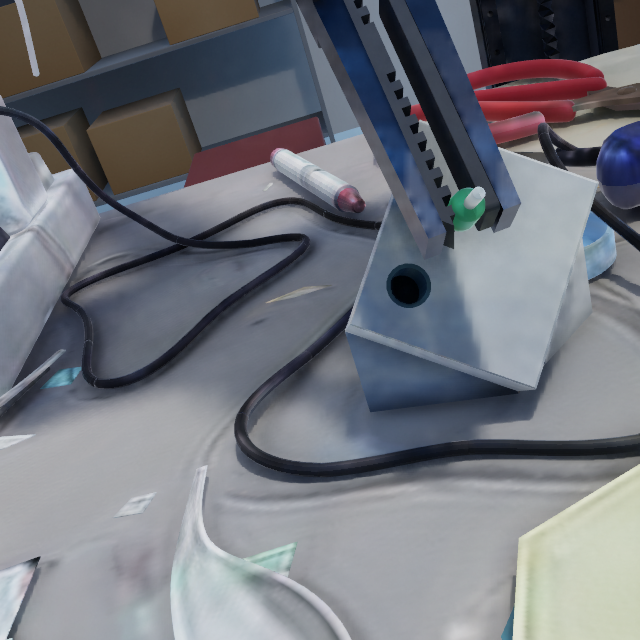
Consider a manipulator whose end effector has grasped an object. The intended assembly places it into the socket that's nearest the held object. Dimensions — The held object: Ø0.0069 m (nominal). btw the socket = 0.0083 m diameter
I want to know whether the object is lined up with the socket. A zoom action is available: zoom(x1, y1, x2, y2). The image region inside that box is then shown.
zoom(350, 160, 520, 330)
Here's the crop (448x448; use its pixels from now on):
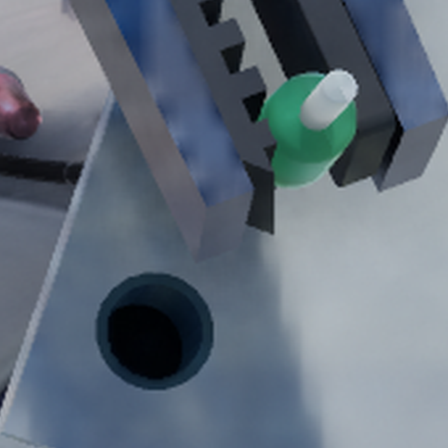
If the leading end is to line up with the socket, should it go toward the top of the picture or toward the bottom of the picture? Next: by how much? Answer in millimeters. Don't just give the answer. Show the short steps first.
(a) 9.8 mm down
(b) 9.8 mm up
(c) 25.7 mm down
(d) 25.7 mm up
Leading end at [288, 144], socket at [154, 331]
Gap along the axis ≈ 26.0 mm
Pushed straight in, it lands at [220, 220]
Its miss has a component of 110.9 px toward the top of the picture
Scale that way ≈ 11.3 px/mm
Offset = 110.9 / 11.3 = 9.8 mm
=> a
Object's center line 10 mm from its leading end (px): [318, 111]
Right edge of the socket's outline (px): [202, 331]
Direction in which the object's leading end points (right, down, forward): [-0.03, 0.10, 0.99]
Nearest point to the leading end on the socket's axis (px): [211, 273]
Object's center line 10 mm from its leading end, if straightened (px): [320, 108]
